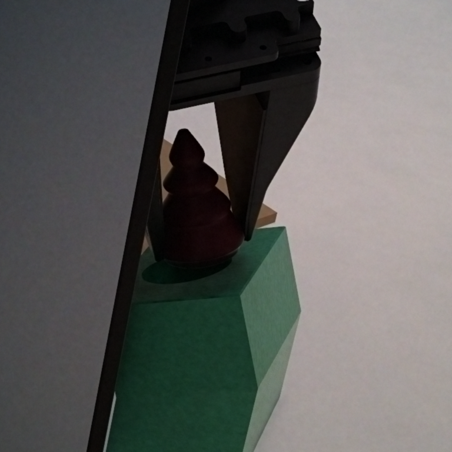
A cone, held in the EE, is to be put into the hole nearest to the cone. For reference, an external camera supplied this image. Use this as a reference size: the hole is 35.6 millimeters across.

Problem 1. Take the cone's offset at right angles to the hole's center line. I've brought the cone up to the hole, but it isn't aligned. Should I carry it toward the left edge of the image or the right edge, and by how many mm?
The left edge, 6.5 mm
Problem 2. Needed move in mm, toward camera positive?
-2.5 mm
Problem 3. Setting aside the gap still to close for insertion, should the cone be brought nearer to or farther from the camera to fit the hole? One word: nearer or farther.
farther
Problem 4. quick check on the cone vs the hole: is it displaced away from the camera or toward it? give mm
toward the camera, 2.5 mm
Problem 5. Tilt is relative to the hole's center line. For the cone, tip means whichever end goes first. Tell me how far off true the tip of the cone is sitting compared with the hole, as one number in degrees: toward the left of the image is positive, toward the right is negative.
3°
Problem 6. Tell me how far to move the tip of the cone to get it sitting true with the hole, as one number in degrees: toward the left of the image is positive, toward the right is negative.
-3°
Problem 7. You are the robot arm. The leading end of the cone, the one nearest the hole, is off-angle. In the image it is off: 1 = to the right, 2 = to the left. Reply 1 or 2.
2
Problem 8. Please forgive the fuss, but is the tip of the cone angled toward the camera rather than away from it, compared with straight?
No
